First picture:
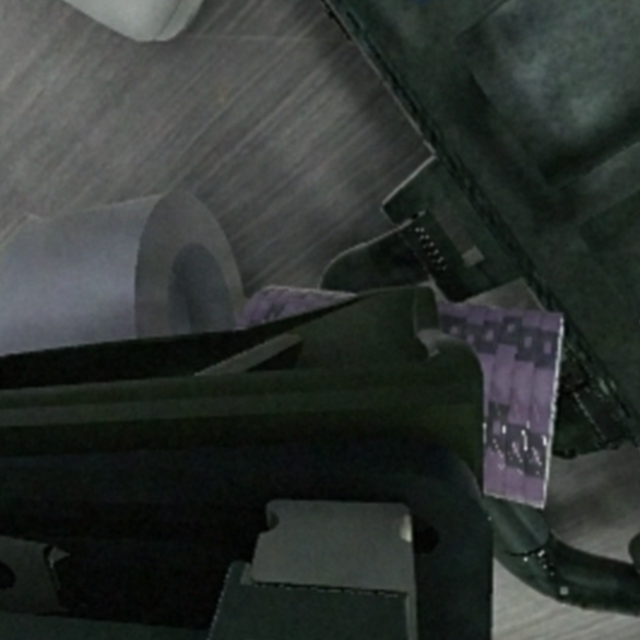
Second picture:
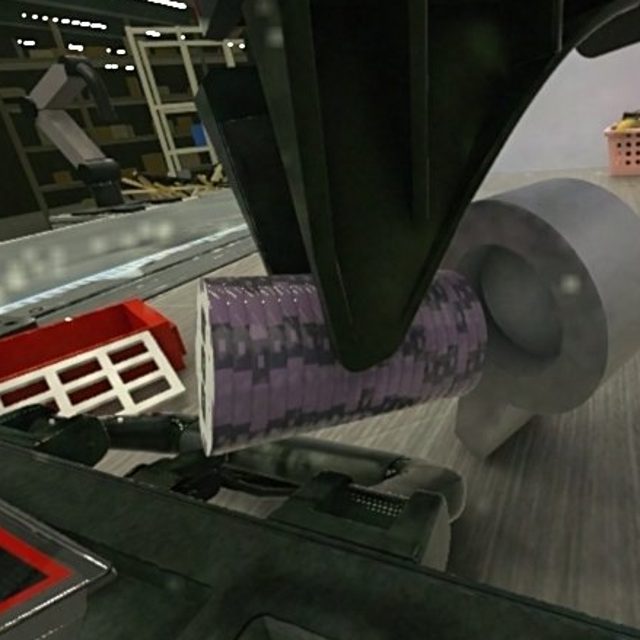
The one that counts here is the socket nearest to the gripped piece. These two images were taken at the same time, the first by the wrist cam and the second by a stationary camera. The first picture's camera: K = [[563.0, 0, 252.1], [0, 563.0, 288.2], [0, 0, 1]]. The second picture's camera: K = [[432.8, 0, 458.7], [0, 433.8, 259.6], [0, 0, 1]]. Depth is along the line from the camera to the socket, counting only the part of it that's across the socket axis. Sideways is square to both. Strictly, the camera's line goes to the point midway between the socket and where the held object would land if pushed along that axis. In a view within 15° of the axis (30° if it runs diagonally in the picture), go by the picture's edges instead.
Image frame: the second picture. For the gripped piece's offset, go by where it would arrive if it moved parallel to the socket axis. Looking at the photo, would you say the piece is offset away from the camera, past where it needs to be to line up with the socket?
Yes

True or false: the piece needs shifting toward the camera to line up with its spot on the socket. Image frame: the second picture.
True

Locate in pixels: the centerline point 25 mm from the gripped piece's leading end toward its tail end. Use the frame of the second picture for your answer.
(374, 342)

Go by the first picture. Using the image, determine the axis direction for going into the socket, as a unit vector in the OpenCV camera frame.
[-0.94, 0.13, 0.30]

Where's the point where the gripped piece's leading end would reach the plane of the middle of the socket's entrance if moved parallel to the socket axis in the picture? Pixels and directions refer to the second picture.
(474, 317)

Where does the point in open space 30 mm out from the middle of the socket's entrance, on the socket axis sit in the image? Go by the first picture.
(322, 312)

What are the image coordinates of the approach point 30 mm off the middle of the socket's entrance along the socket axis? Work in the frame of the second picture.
(428, 353)

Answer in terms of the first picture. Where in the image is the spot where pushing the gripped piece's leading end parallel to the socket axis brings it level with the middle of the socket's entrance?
(224, 364)

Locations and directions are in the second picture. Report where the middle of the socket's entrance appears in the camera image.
(501, 311)

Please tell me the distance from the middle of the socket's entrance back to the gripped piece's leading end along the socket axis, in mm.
12

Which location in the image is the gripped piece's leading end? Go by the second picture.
(448, 332)

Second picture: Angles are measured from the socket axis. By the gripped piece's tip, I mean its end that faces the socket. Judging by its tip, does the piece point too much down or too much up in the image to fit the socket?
down

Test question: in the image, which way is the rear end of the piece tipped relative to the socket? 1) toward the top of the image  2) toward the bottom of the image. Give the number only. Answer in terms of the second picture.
1

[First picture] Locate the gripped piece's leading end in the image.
(266, 360)

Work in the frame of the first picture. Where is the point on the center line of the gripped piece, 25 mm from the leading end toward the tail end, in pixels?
(357, 375)

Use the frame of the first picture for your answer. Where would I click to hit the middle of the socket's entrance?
(206, 326)

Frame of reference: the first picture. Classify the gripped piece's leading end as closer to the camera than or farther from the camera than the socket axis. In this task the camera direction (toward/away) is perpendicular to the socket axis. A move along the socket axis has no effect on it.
farther

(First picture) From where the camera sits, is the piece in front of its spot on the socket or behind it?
behind
